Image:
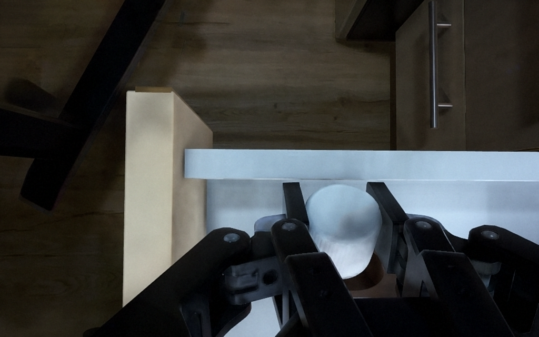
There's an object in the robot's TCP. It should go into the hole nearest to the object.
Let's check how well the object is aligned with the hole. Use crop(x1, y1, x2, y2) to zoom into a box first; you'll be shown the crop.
crop(250, 137, 450, 337)
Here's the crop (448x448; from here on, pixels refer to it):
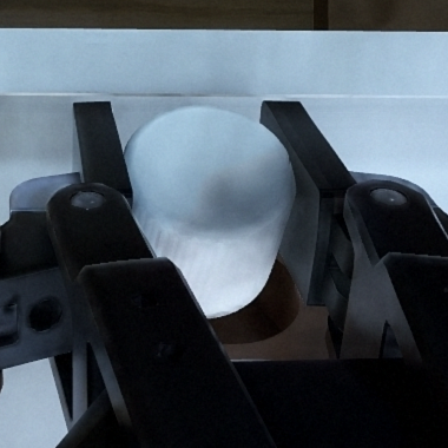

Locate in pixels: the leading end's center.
(189, 245)

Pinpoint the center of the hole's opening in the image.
(215, 284)

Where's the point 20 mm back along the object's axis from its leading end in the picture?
(202, 176)

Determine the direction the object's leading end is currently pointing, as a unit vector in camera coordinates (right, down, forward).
[0.00, 0.73, 0.68]

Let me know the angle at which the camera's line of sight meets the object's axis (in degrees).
37°

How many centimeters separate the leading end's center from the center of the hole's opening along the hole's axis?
0.84 cm

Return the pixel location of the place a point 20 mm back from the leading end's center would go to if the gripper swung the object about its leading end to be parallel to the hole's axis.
(198, 152)

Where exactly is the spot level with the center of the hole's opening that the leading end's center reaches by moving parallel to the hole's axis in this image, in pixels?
(185, 281)

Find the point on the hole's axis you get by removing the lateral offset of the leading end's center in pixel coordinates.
(219, 247)

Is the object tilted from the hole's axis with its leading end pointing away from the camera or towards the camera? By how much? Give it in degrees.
away, 18°

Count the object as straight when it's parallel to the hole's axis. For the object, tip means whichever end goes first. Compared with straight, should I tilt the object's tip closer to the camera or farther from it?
Closer to the camera.

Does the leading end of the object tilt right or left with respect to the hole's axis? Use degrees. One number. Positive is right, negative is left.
-3

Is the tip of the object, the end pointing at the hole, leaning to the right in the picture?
No

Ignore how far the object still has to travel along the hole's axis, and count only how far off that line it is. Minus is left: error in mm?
-5.6 mm

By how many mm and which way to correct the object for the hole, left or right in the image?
5.6 mm right
